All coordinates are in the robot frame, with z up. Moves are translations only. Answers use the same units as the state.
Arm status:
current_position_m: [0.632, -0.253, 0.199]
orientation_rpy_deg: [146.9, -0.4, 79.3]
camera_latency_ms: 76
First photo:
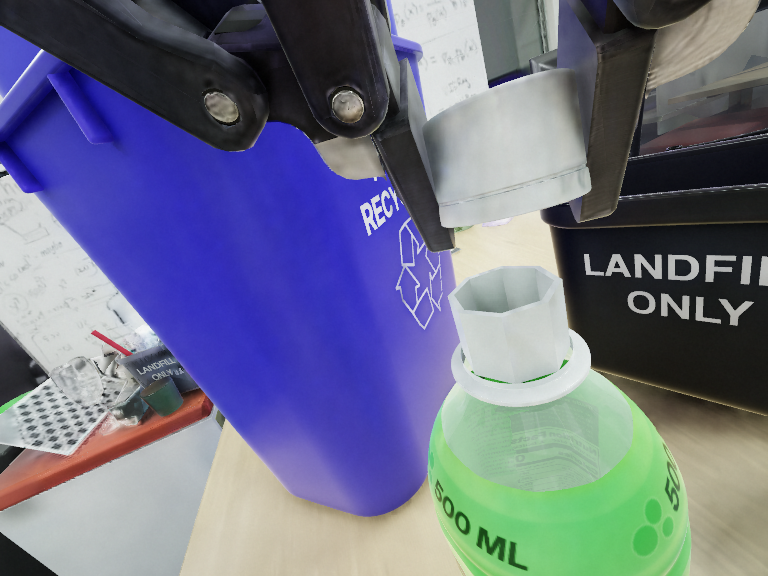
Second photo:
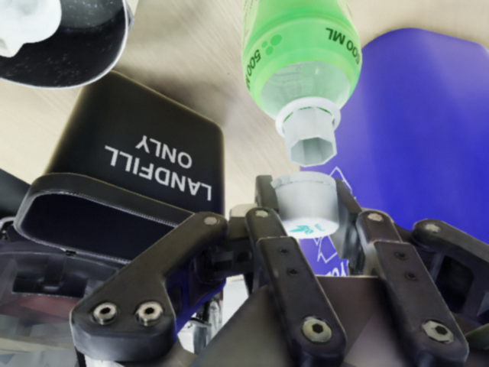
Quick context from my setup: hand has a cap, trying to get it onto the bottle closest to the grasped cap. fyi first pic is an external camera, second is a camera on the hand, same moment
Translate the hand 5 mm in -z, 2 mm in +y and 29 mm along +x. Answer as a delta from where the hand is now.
[0.029, 0.002, -0.005]
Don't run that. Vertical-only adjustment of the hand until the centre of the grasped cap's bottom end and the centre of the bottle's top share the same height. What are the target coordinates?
[0.632, -0.253, 0.183]
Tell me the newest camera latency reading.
76 ms
